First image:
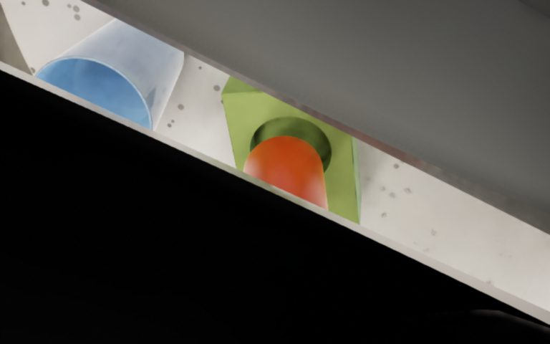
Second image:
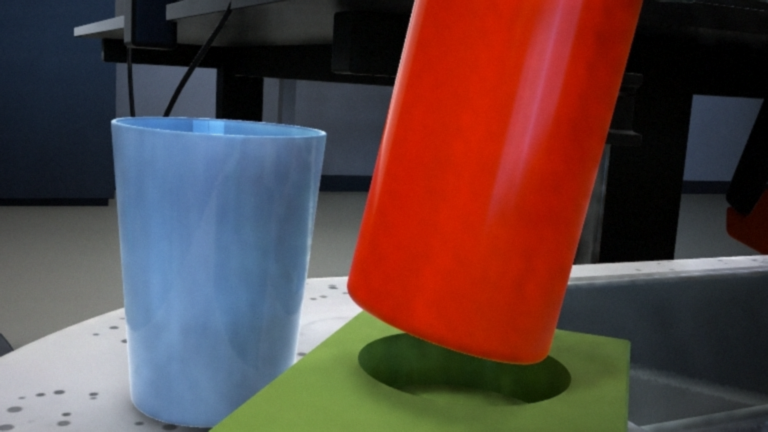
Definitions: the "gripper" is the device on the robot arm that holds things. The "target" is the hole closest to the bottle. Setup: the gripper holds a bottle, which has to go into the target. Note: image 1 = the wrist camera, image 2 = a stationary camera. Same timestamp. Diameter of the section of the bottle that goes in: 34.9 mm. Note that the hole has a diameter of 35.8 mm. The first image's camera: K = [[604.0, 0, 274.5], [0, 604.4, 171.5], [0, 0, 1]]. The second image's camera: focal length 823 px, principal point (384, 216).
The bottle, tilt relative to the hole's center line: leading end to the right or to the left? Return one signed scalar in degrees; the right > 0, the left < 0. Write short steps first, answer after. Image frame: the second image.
Leading end at (443, 326)
50 mm back along its center line: (542, 28)
If it were straight, that would be at (470, 11)
The difference has a component of 74.1 px to the right
At about 6.5 px/mm, that's 74.1 / 6.5 = 11.4 mm
Its rear end leans asin(11.4 / 50) = 13° that way, so its leading end points to the left
Final answer: -13

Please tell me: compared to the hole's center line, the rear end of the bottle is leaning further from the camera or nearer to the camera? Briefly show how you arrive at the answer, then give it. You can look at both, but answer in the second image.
If it were straight, the bottle would be seen about 73° from end-on
It's seen about 79° from end-on
Its rear end leans 79 - 73 = 6° further from the camera, so its leading end points nearer to the camera
Final answer: further

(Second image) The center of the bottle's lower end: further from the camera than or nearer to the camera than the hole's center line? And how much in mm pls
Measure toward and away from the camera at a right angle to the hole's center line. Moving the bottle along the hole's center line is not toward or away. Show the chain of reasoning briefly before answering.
The second image: leading end at (443, 326), hole at (463, 364)
The first image: leading end at (283, 171), hole at (290, 152)
Let g be the gap along the axis, d the offset away from the second image's camera, and s the offset to the right in the second image
s ≈ -3.7 mm
In the second image it looks 5.7 mm out along the axis: 0.94 g + 0.33 d = 5.7
In the first image it looks 8.9 mm out along the axis: 0.53 g - 0.74 d - 0.41 s = 8.9
Solving: g = 7.6 mm, d = -4.5 mm
Final answer: 4.5 mm nearer

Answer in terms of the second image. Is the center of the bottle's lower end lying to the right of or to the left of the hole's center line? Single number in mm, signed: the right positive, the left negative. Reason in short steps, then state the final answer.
Leading end at (443, 326), hole at (463, 364)
Gap along the axis ≈ 7.6 mm
Pushed straight in, it lands at (440, 370)
Its miss has a component of 22.5 px to the left
Scale that way ≈ 6.03 px/mm
Offset = 22.5 / 6.03 = 3.7 mm
Final answer: -3.7
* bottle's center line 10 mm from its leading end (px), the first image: (284, 181)
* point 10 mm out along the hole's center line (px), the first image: (287, 164)
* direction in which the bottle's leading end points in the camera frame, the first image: [-0.04, -0.40, 0.91]
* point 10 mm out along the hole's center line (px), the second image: (468, 307)
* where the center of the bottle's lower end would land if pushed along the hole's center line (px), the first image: (285, 162)

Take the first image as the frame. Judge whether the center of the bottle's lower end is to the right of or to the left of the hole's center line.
left

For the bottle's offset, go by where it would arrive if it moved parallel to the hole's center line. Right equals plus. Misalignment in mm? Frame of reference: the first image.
-1.1 mm

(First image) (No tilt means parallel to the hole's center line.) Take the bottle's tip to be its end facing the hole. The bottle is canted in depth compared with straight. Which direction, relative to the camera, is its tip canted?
Away from the camera

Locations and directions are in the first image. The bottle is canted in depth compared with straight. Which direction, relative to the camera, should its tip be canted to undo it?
Toward the camera
